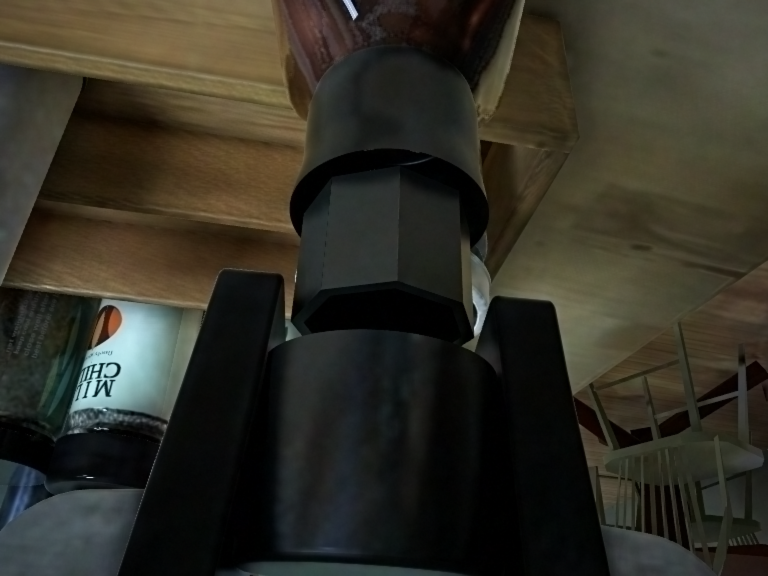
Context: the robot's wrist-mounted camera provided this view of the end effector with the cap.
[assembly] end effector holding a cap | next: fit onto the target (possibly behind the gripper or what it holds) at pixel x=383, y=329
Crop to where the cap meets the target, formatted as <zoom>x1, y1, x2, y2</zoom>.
<zoom>150, 136, 590, 576</zoom>
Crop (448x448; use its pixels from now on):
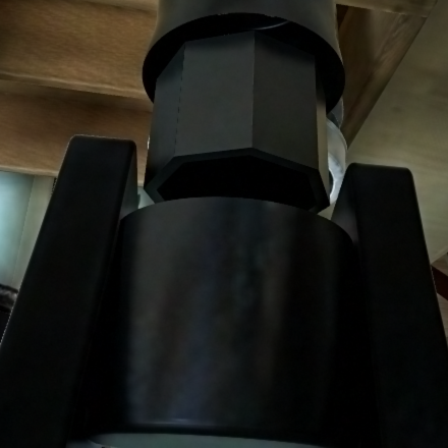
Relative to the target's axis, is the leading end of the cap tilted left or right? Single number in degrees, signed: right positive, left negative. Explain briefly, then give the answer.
Leading end at [233, 246]
10 mm back along its center line: [227, 339]
If it were straight, that would be at [229, 338]
The difference has a component of 2.1 px left
At about 9.86 px/mm, that's 2.1 / 9.86 = 0.2 mm
Its rear end leans asin(0.2 / 10) = 1° that way, so its leading end points right
Final answer: 1
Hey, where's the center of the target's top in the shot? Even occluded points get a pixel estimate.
[237, 197]
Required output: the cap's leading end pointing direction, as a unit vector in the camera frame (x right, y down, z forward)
[0.06, -0.88, 0.47]
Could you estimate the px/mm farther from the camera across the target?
4.1
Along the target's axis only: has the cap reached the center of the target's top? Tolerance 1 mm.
No
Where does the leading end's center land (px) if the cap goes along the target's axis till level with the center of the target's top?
[235, 194]
